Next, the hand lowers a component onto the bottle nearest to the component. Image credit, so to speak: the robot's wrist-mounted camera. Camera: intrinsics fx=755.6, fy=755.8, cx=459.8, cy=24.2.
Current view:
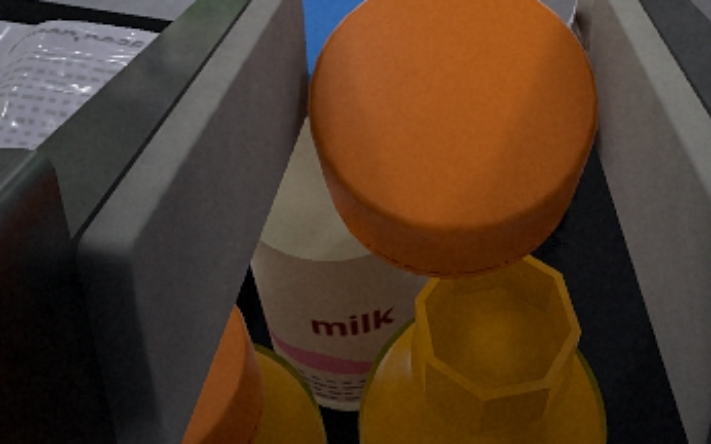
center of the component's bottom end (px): x=451, y=151
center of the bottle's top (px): x=496, y=315
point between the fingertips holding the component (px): x=447, y=41
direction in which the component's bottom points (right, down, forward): [-0.03, 0.53, 0.84]
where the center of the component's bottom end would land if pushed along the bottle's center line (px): x=444, y=302
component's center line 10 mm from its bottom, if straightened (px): x=454, y=98
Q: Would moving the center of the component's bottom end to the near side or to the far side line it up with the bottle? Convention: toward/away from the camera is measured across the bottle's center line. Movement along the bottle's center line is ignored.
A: near side
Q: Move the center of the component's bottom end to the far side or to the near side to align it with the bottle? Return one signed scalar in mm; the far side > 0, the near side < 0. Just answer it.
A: -1.1
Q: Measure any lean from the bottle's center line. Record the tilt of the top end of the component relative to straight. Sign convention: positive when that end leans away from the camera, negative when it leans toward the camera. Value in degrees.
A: -16°
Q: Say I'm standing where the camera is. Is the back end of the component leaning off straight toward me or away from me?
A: Toward
